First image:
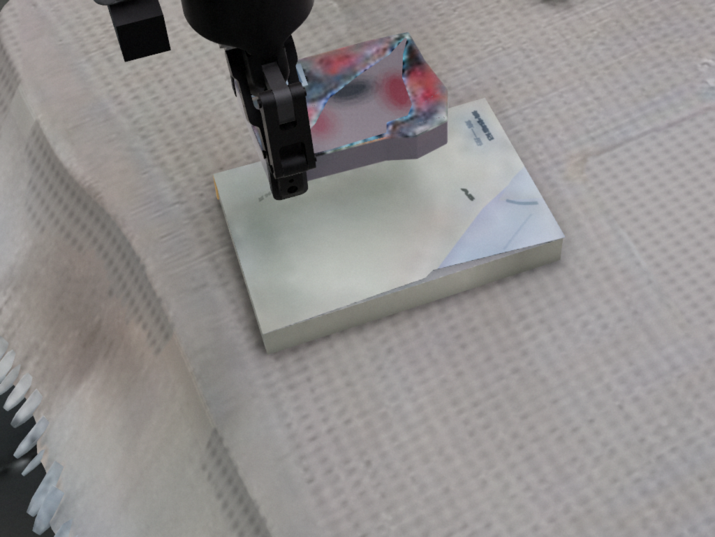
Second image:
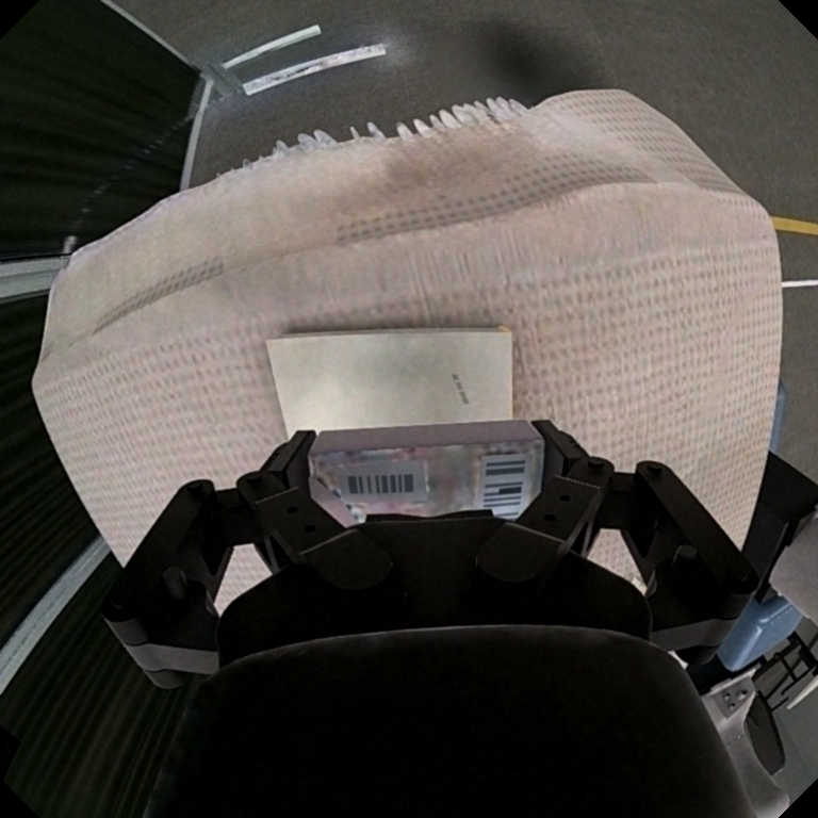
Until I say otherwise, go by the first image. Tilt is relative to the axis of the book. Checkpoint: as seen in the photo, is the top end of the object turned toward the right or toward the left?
left
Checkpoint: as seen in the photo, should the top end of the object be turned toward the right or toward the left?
right
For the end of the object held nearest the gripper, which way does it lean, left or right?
left
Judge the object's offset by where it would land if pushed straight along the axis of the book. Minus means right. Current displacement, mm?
18.4 mm
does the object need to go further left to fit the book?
no
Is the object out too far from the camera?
Yes
